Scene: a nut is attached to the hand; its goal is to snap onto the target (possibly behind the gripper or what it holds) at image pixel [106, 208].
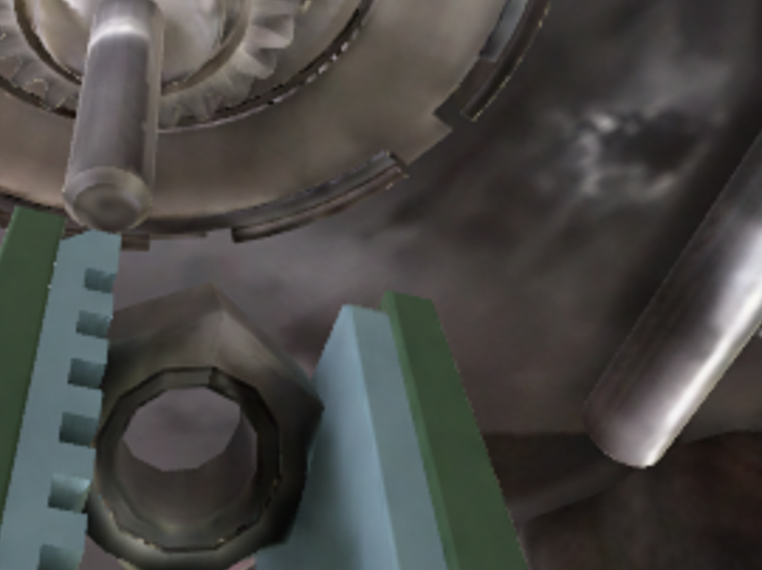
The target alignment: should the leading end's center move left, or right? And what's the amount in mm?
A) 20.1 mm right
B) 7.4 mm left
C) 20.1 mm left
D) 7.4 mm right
B

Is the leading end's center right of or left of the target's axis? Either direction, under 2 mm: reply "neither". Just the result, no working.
right

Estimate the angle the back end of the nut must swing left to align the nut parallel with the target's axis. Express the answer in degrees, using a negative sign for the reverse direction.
4

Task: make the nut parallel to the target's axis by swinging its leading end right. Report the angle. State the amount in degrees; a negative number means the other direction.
4

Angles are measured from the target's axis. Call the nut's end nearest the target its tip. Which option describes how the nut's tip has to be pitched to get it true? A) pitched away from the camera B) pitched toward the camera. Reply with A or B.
B

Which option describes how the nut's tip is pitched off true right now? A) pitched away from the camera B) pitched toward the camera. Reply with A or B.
A

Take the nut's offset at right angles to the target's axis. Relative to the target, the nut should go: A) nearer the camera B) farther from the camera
B

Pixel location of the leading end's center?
[178, 408]

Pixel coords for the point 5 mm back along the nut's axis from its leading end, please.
[184, 437]

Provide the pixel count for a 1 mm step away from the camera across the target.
7.2

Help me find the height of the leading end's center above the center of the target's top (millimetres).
29.2

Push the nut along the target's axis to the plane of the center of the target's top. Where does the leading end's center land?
[186, 149]

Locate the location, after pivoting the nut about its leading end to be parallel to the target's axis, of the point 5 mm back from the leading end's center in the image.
[176, 470]
